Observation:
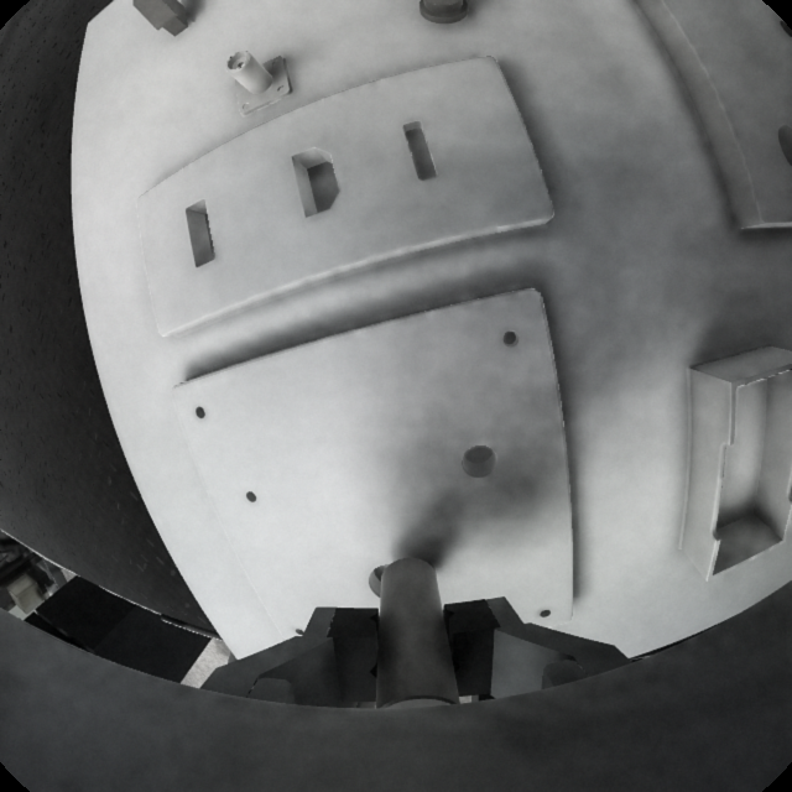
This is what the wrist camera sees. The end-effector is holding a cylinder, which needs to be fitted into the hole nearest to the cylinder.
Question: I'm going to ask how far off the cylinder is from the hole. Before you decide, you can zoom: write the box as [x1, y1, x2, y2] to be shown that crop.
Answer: [240, 462, 570, 792]
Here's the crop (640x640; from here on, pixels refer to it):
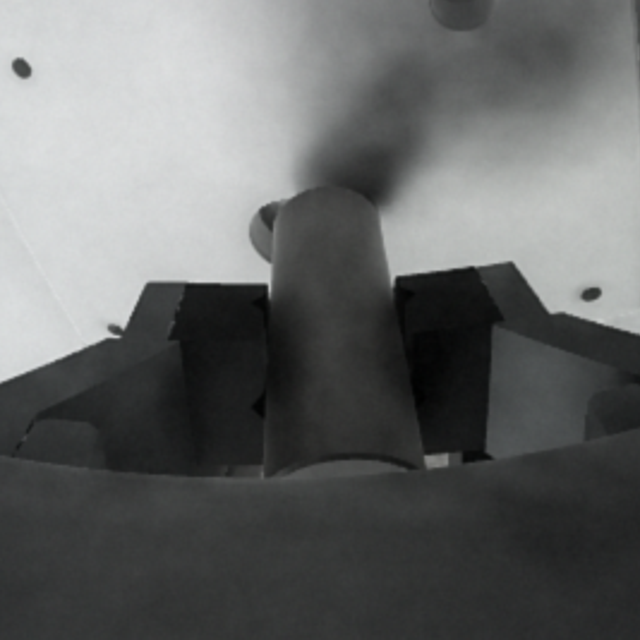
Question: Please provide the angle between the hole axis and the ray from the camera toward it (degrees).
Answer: 44
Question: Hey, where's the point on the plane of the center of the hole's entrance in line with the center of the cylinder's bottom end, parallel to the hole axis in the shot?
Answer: (331, 205)
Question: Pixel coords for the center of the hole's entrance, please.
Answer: (301, 238)
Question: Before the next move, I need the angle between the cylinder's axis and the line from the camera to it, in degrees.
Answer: 35
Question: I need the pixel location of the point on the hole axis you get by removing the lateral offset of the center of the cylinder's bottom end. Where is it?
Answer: (296, 261)
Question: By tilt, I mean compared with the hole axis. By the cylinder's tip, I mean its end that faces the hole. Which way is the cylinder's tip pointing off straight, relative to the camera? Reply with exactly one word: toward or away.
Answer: away
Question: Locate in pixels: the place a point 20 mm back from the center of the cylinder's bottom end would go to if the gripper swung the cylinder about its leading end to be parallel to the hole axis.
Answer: (307, 326)
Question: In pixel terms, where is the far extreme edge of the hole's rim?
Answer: (294, 273)
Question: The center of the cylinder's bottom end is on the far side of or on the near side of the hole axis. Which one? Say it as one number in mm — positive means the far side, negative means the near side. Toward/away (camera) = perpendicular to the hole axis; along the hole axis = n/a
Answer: -8.6
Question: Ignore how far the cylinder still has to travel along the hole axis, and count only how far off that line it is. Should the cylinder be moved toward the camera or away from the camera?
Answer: away from the camera
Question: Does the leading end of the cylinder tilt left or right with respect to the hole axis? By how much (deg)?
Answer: 8° left
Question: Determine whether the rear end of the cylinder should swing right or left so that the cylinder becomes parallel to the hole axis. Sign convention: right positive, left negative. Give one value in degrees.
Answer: -8
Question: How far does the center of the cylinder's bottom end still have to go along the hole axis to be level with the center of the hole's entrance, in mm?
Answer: 5.6 mm
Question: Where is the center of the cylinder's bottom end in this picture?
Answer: (326, 228)
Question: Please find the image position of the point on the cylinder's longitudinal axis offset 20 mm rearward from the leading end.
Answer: (333, 314)
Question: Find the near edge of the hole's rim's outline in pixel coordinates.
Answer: (309, 200)
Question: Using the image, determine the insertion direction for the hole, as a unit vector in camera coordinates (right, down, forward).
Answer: [0.15, -0.24, 0.96]
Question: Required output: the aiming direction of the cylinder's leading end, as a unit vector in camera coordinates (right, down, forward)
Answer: [-0.01, -0.12, 0.99]
